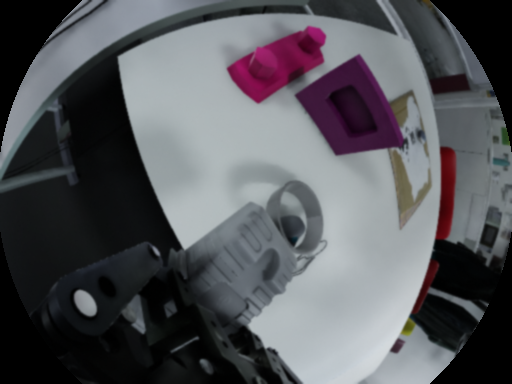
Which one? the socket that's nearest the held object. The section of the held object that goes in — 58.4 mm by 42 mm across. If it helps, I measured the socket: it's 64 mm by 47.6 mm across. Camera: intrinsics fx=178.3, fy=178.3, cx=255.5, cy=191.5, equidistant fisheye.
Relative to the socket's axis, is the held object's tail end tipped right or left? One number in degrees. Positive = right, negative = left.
-8
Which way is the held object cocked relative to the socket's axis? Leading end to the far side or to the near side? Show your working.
If it were straight, the held object would be seen about 80° from end-on
It's seen about 78° from end-on
Its tail end leans 80 - 78 = 2° to the near side, so its leading end points to the far side
Answer: Far side
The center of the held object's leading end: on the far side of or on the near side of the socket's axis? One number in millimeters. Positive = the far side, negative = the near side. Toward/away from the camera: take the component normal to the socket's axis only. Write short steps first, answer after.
Leading end at (276, 231), socket at (351, 113)
Gap along the axis ≈ 156.0 mm
Pushed straight in, it lands at (359, 126)
Its miss has a component of 4.9 px to the far side
Scale that way ≈ 0.64 px/mm
Offset = 4.9 / 0.64 = 7.7 mm
Answer: 7.7
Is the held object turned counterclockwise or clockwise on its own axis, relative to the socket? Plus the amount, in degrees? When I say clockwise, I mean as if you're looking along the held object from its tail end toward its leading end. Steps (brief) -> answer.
Across its leading end, its midline runs from (256, 201) to (292, 256)
Matched to the socket, that would run from (256, 201) to (292, 255)
So it's rolled about 1° counterclockwise
Answer: Counterclockwise, 1°
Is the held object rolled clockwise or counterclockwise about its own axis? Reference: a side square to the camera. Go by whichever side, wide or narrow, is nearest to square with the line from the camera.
Clockwise
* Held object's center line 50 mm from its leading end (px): (225, 272)
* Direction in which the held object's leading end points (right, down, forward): [0.77, -0.58, 0.26]
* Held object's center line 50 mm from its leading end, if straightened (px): (232, 278)
